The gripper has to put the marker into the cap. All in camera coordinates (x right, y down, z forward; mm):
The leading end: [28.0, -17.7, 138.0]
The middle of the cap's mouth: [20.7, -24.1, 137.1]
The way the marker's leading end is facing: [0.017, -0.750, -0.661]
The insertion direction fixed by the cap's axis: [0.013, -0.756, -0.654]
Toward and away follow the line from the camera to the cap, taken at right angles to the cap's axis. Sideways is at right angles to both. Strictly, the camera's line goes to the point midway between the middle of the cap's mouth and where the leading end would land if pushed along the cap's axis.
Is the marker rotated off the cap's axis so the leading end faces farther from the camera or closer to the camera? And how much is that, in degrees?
0°
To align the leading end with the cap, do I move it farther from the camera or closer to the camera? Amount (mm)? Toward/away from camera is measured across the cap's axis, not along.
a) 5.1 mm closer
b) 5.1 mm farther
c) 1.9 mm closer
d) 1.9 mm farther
d
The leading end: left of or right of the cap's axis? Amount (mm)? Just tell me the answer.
7.9 mm right
